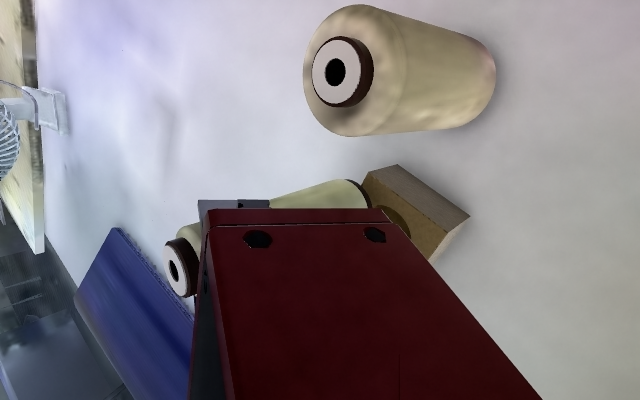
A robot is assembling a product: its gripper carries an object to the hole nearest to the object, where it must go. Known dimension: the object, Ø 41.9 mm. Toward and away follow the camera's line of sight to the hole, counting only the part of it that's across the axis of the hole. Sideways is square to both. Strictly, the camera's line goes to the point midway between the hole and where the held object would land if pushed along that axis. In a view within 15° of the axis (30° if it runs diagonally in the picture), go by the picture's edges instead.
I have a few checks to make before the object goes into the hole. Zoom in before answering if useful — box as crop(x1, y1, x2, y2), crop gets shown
crop(160, 30, 530, 400)
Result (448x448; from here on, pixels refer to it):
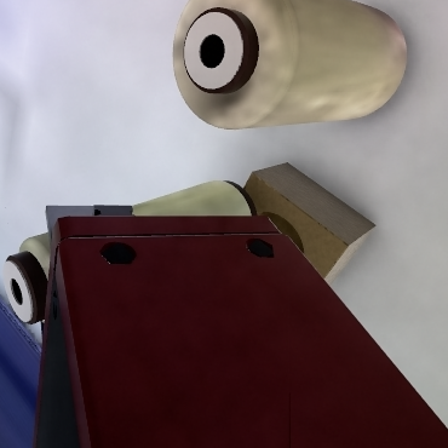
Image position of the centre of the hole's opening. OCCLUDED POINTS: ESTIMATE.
(268, 249)
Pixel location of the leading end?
(229, 215)
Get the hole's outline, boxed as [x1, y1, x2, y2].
[235, 211, 304, 287]
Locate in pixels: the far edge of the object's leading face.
(208, 226)
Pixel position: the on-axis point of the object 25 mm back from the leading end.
(198, 226)
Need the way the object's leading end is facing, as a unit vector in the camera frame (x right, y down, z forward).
[0.72, -0.22, 0.66]
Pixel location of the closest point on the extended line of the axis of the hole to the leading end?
(254, 257)
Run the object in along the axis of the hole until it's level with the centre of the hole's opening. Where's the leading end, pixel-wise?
(244, 209)
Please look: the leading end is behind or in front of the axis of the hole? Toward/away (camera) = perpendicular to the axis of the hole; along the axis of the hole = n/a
behind
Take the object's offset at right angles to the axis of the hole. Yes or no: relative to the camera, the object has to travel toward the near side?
Yes
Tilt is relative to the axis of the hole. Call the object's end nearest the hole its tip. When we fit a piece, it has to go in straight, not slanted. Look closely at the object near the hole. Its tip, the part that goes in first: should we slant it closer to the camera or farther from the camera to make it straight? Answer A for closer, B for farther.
B
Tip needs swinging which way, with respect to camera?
Away from the camera.
